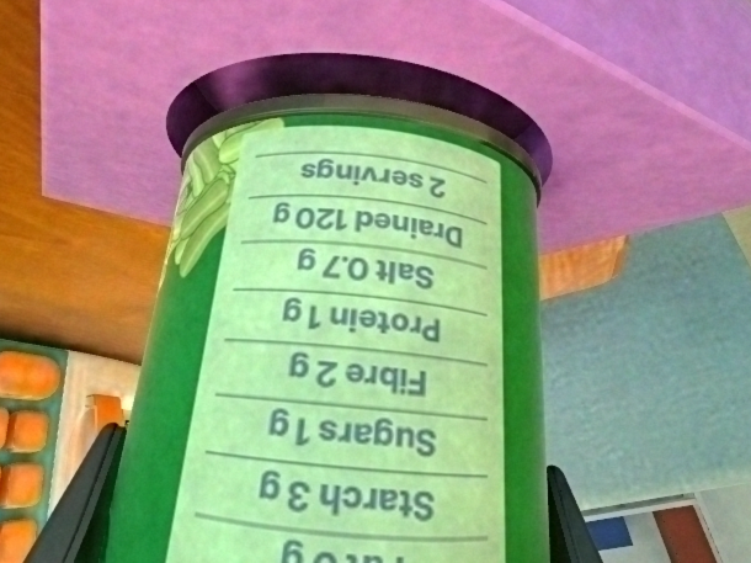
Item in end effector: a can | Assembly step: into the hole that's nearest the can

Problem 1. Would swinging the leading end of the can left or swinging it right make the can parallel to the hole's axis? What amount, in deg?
1° right
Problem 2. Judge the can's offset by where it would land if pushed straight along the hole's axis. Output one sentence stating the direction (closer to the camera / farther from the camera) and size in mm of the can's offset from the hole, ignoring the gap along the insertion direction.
The can is 5 mm farther from the camera.
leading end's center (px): [359, 188]
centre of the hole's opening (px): [356, 169]
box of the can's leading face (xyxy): [183, 92, 540, 241]
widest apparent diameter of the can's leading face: 359 px
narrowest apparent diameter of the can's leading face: 146 px
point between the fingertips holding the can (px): [344, 462]
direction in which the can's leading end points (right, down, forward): [0.09, -0.93, 0.35]
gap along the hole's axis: 2 mm
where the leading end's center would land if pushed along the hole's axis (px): [360, 180]
